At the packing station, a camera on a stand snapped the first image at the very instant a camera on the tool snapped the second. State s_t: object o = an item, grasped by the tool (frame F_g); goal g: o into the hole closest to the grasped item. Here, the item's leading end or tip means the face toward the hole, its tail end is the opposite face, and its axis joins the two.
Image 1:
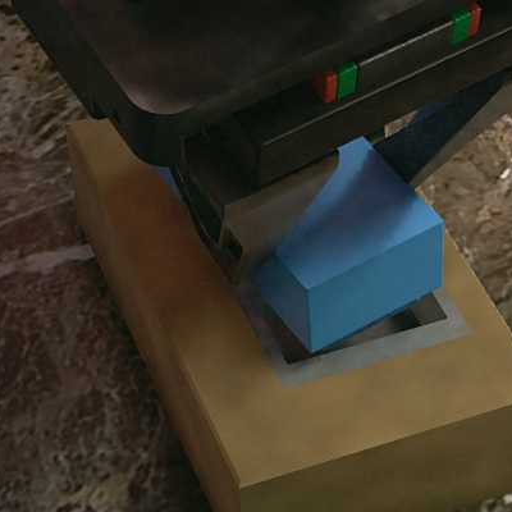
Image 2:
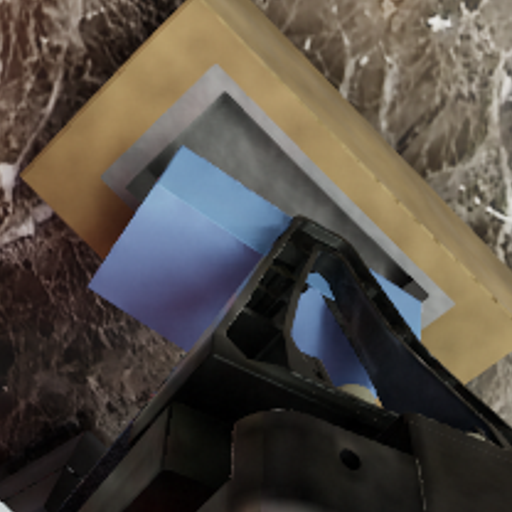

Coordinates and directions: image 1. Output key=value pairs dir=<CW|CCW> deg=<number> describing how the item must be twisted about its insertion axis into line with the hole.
dir=CW deg=11

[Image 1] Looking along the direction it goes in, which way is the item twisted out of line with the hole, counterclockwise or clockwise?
It's twisted 11° counterclockwise out of line.
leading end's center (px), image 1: x=293, y=239

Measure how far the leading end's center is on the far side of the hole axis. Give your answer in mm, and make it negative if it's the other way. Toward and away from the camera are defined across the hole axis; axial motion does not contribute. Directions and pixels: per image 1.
-3.3

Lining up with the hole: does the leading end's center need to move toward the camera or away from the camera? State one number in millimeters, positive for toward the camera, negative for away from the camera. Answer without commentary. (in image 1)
-3.3

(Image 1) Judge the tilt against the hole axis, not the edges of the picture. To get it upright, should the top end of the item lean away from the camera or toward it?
away

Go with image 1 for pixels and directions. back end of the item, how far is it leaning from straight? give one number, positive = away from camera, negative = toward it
-4°
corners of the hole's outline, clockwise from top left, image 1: x=177, y=156, x=326, y=118, x=448, y=318, x=287, y=365
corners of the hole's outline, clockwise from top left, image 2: x=124, y=187, x=225, y=90, x=430, y=295, x=323, y=375
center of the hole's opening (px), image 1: x=308, y=234
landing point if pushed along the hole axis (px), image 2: x=271, y=259
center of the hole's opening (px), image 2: x=276, y=243

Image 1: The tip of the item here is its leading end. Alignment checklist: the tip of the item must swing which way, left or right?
left

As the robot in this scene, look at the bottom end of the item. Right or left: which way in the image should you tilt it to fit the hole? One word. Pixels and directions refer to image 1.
left
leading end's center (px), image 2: x=269, y=263
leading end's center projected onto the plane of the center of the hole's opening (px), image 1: x=293, y=245
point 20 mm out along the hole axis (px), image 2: x=261, y=285
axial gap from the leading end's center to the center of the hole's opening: 1.8 mm

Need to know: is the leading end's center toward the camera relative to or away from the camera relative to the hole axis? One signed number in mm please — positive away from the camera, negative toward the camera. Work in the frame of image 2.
+4.4

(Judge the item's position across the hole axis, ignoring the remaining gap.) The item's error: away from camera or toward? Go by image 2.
Away from the camera.
